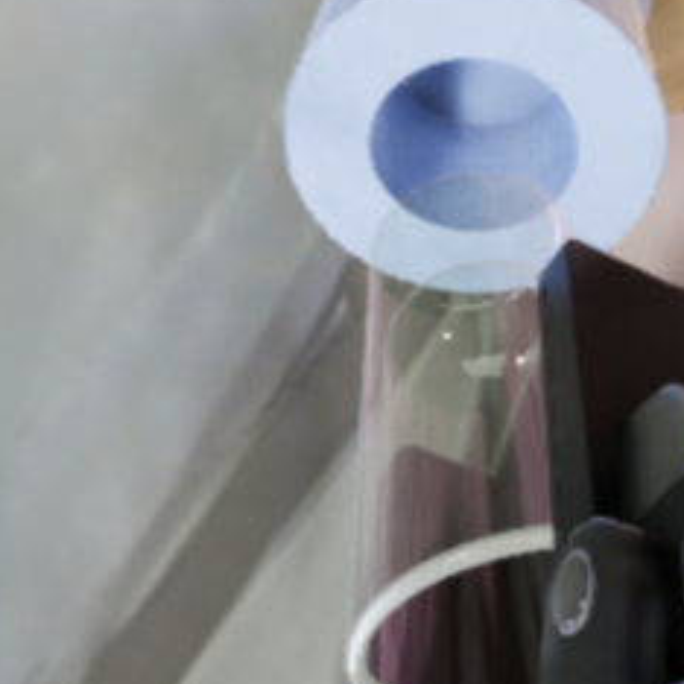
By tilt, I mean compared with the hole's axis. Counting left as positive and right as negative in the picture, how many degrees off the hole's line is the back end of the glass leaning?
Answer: -10°
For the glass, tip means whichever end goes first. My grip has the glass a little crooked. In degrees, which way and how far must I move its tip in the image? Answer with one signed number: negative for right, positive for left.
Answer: -10°
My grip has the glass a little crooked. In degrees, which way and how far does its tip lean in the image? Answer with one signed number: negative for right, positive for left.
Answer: 10°
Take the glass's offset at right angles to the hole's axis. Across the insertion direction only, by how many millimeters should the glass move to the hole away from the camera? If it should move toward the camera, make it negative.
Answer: -2.6 mm
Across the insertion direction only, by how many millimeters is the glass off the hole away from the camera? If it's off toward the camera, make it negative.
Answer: +2.6 mm
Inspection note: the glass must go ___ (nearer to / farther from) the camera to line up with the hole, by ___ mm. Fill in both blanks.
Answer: Nearer to, 2.6 mm
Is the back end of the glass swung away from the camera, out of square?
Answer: Yes
